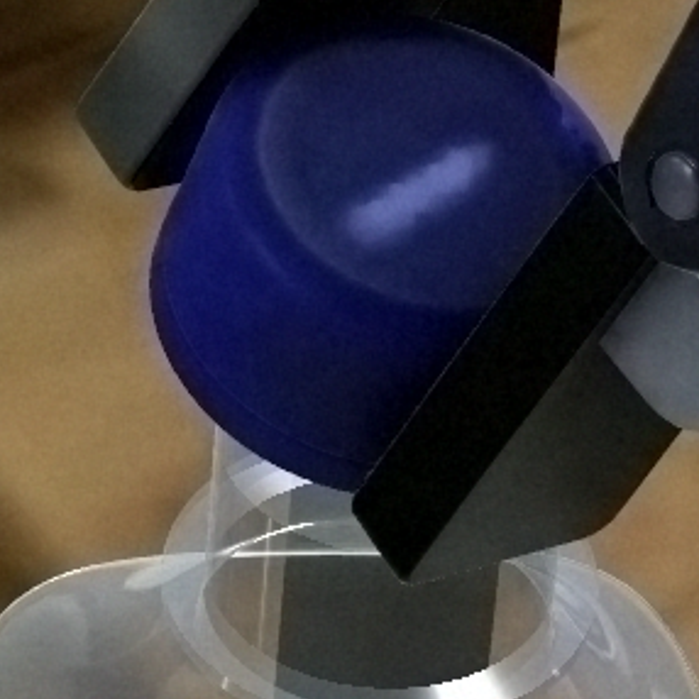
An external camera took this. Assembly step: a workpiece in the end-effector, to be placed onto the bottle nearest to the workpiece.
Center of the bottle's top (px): [392, 431]
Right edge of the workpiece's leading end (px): [571, 364]
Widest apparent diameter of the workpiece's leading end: 439 px
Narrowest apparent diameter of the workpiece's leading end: 340 px
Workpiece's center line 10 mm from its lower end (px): [397, 237]
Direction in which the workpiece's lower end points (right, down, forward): [-0.18, 0.54, 0.82]
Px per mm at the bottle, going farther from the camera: 9.6
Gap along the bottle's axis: 12 mm
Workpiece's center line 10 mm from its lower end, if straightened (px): [368, 215]
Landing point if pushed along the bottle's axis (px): [349, 442]
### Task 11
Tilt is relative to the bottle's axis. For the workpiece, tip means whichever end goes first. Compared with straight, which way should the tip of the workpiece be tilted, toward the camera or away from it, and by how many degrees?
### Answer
Toward the camera, 10°
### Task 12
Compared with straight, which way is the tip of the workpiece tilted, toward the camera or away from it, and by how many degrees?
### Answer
Away from the camera, 10°
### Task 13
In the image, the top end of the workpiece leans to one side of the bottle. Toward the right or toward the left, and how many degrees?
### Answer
Toward the right, 12°
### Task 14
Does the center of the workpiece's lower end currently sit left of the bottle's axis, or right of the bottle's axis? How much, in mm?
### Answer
3 mm left
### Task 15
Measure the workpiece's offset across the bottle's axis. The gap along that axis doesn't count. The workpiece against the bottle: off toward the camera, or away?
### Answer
toward the camera
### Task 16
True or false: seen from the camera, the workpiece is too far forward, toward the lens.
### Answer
True
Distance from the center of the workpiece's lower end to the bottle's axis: 3 mm
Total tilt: 16 degrees
